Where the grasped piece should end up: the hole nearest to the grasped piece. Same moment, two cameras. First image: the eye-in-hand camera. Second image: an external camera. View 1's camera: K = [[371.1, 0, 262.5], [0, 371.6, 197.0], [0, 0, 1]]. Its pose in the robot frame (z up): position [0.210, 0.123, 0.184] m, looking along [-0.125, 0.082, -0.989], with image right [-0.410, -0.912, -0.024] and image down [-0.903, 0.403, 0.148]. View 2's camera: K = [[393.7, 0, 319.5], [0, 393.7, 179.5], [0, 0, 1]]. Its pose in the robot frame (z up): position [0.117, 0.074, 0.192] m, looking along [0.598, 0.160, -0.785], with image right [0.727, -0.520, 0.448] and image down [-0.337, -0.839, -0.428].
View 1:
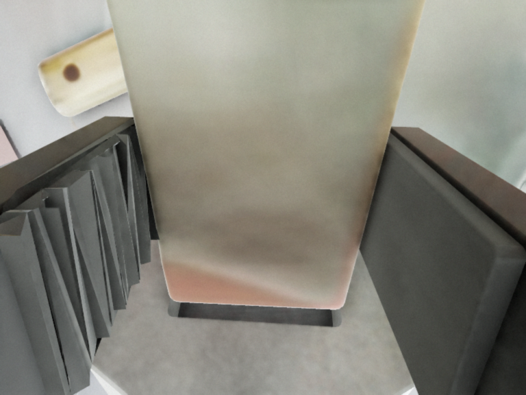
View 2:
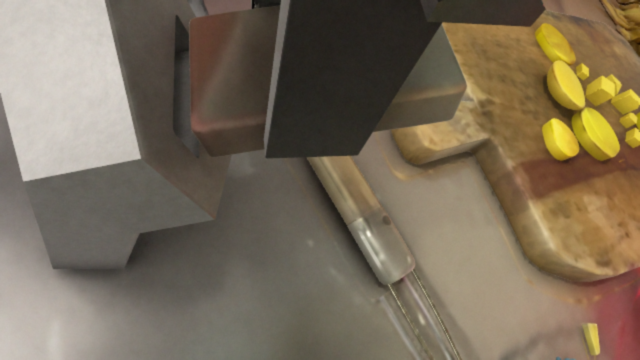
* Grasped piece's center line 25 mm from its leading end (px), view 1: (257, 216)
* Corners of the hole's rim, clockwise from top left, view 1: (179, 260), (336, 270), (342, 327), (165, 316)
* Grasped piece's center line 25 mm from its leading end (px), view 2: (270, 75)

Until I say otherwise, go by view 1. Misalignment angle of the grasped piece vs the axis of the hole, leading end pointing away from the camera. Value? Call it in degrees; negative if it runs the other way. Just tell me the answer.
-4

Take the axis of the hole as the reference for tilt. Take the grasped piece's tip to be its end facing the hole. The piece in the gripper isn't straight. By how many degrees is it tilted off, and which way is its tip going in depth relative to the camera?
4°, tip toward the camera

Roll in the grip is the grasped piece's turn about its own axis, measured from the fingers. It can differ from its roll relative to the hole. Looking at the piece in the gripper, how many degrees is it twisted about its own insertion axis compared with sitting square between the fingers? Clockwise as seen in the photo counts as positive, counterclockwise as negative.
2°
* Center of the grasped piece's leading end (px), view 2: (196, 86)
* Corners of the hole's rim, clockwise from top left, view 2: (175, 11), (198, 50), (199, 160), (172, 131)

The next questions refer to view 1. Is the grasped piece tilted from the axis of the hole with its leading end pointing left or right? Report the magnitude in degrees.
0°
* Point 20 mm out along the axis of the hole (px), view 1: (256, 247)
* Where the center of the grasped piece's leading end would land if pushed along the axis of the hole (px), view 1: (256, 287)
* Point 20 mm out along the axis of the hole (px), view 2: (245, 72)
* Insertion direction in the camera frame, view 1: [-0.02, 0.73, 0.69]
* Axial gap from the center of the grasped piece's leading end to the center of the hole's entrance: 3 mm

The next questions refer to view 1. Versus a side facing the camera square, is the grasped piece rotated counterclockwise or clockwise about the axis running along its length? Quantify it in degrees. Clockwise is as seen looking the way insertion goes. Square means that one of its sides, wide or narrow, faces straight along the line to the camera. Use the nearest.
Clockwise, 3°
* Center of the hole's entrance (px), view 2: (187, 84)
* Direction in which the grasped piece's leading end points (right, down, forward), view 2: [-0.99, 0.15, 0.00]
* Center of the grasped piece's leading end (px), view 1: (256, 281)
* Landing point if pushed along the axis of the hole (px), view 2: (189, 88)

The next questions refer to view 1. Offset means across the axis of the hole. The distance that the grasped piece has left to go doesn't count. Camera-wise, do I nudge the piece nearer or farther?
nearer

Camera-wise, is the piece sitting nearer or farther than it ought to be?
farther
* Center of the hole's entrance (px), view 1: (255, 291)

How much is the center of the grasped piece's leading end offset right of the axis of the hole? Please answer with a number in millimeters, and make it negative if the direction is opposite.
0

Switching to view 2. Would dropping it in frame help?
No

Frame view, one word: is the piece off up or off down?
down
